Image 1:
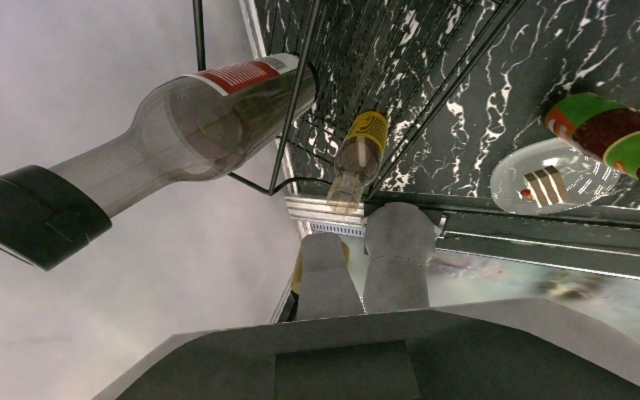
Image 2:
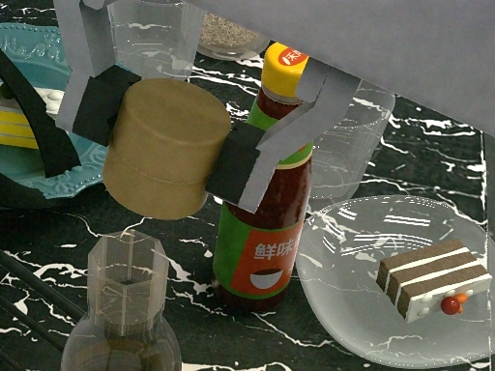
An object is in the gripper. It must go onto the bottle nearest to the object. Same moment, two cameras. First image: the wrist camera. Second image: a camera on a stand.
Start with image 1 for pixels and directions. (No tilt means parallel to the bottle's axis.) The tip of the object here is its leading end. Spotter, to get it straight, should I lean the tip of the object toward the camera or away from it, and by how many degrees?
Away from the camera, 6°
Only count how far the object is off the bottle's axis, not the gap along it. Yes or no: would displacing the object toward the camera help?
Yes
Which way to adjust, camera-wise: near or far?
Near.
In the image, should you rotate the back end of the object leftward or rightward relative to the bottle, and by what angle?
Leftward, 10°
